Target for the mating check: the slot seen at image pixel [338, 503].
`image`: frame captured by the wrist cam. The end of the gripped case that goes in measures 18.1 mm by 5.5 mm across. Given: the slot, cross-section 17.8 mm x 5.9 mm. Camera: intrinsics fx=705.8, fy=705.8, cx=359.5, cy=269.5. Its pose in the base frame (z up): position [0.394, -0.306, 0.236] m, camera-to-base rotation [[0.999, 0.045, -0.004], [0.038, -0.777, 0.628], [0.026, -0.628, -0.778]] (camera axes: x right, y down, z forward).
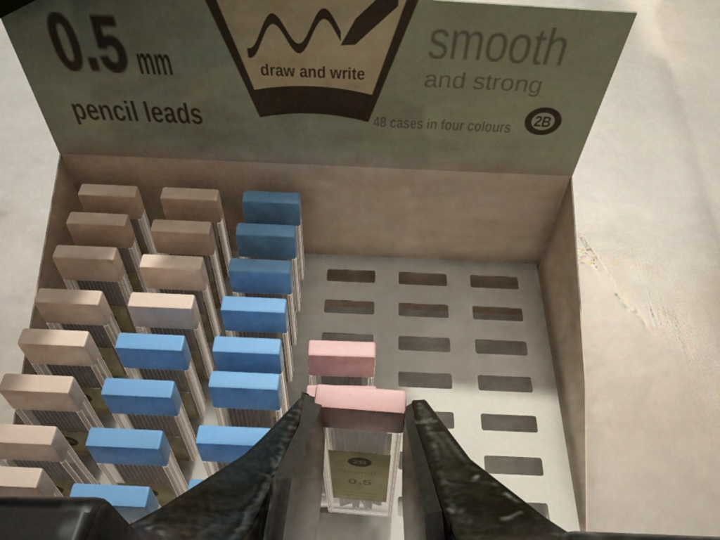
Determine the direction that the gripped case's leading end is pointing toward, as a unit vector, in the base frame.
[0.02, 0.08, -1.00]
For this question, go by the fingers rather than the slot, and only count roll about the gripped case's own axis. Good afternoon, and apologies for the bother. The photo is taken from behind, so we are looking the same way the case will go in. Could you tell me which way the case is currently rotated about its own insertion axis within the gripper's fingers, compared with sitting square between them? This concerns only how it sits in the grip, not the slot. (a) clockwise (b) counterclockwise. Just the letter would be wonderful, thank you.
a
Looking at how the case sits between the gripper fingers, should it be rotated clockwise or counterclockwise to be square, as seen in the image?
Counterclockwise
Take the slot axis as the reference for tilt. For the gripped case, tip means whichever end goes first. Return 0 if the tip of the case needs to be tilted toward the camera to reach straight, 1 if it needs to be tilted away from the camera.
0
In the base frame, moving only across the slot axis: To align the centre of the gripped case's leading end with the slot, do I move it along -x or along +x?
-x
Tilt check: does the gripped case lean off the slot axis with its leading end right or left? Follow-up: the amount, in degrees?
1° right
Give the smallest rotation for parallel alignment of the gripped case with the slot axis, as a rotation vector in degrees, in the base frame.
[-4, 1, 0]
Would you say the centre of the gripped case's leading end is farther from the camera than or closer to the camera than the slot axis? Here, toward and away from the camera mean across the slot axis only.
Closer
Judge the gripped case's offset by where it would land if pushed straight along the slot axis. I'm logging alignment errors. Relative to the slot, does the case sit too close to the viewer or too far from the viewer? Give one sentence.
It sits too close to the viewer.
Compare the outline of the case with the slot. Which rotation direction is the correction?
Counterclockwise
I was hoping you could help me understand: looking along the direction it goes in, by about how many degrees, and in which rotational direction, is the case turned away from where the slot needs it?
3° clockwise
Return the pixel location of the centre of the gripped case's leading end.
[360, 505]
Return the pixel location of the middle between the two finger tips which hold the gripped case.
[361, 393]
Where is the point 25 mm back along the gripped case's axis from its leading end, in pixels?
[360, 477]
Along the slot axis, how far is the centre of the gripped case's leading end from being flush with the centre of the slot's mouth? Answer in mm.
3.0 mm
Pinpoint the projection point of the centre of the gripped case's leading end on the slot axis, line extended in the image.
[338, 499]
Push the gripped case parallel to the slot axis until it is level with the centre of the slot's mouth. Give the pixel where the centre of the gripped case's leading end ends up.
[360, 509]
